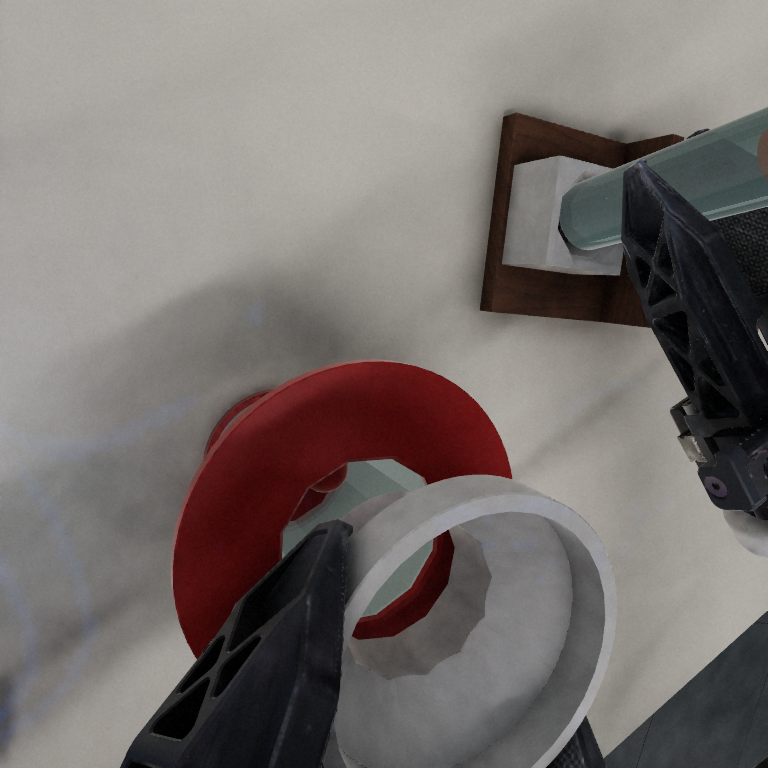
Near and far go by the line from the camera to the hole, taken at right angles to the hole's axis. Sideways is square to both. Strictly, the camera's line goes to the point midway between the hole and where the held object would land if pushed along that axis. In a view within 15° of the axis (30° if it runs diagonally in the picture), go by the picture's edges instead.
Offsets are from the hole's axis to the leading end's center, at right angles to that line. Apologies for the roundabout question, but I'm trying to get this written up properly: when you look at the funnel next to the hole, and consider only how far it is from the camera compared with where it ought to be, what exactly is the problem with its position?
It's too far from the camera
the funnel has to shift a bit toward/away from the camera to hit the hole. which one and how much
toward, 4 mm
